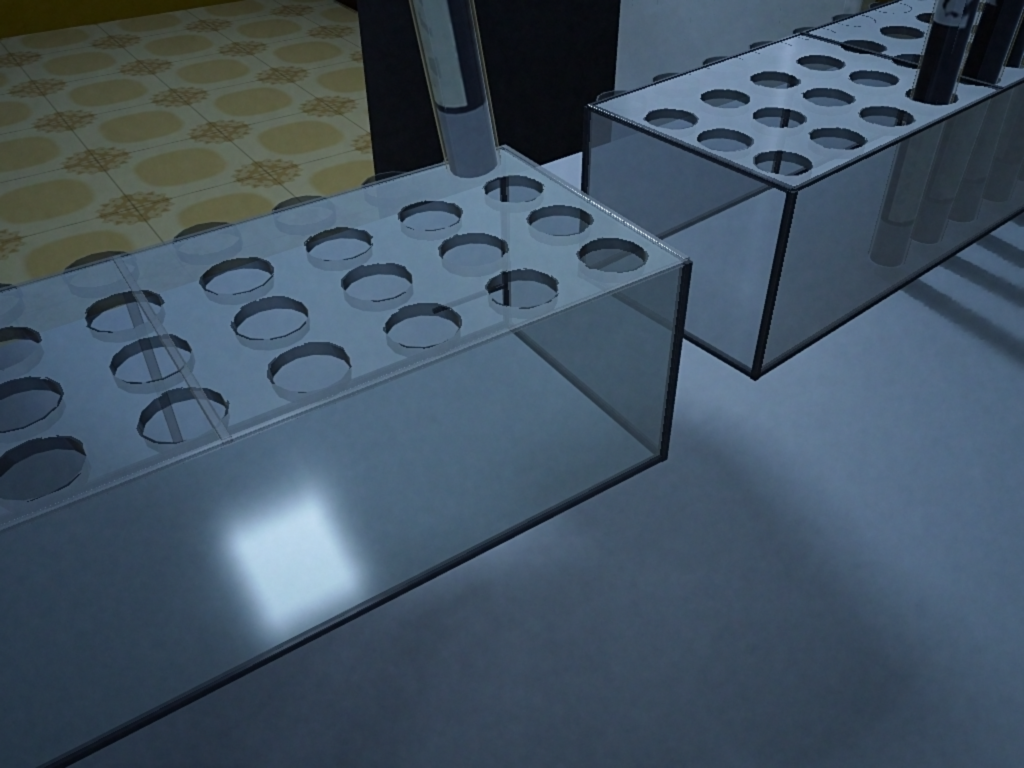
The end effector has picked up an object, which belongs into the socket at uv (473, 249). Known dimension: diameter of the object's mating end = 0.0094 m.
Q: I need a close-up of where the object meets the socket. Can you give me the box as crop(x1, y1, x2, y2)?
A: crop(200, 0, 570, 370)
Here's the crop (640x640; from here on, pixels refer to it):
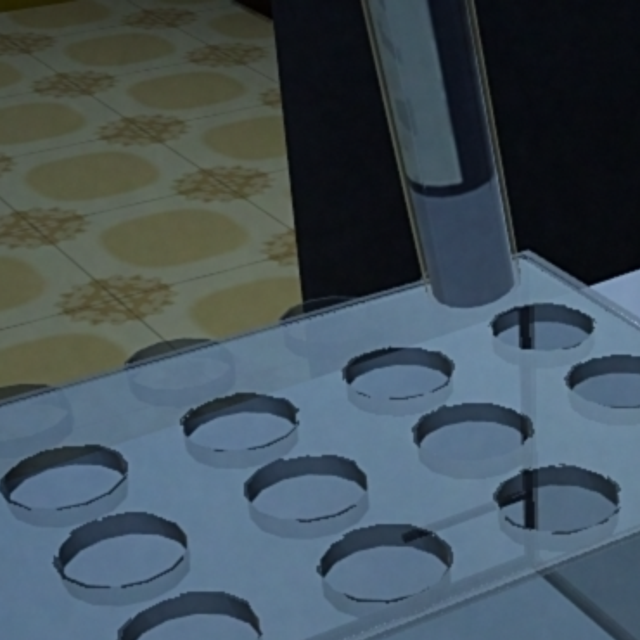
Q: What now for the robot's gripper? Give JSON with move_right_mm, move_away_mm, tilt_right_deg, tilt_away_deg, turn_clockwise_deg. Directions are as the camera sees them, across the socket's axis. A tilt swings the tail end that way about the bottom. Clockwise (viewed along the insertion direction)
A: {"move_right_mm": -0.5, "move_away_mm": -5.8, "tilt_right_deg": 8, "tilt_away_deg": 7, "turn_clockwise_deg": 0}
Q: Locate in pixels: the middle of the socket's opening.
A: (473, 431)
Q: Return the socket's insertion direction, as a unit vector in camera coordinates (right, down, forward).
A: [0.00, 0.79, 0.61]
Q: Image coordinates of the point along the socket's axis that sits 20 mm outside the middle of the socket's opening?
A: (467, 243)
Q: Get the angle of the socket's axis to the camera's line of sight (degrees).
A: 60.8
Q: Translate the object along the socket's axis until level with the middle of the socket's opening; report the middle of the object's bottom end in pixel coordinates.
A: (477, 403)
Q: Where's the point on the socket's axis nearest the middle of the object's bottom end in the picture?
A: (469, 310)
